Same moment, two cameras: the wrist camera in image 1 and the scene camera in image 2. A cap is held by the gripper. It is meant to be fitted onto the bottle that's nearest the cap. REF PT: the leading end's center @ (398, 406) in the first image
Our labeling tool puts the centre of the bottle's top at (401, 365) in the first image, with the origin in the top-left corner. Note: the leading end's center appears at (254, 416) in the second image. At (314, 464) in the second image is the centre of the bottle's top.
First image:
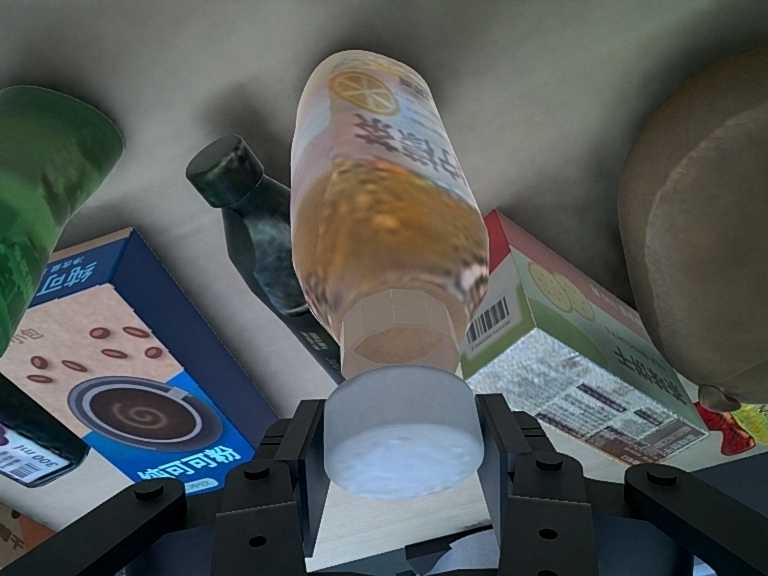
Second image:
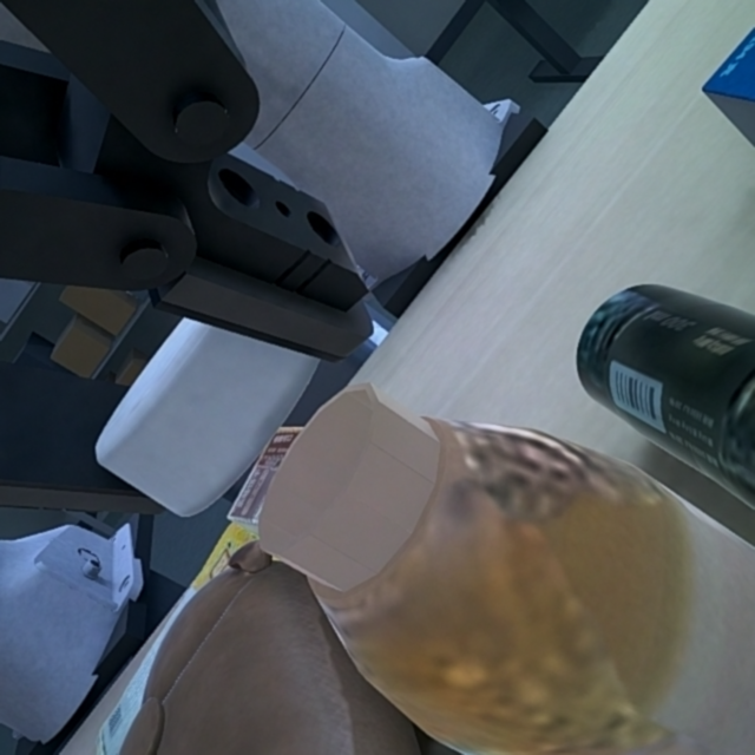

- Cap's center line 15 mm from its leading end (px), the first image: (404, 460)
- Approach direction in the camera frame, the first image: [-0.07, -0.66, 0.75]
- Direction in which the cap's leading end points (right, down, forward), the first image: [-0.07, -0.73, 0.68]
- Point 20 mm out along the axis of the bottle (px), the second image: (216, 402)
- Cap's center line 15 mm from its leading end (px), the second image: (178, 360)
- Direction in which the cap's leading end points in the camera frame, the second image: [0.75, 0.59, 0.29]
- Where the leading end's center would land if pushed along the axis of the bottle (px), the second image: (321, 458)
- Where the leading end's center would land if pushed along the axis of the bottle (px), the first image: (394, 366)
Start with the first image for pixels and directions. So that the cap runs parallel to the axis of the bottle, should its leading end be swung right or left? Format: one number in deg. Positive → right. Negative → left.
0
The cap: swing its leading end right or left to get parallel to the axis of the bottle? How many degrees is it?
0°
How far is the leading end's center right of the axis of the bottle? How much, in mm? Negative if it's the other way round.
-1.8
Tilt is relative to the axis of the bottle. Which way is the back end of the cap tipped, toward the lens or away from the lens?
Away from the lens
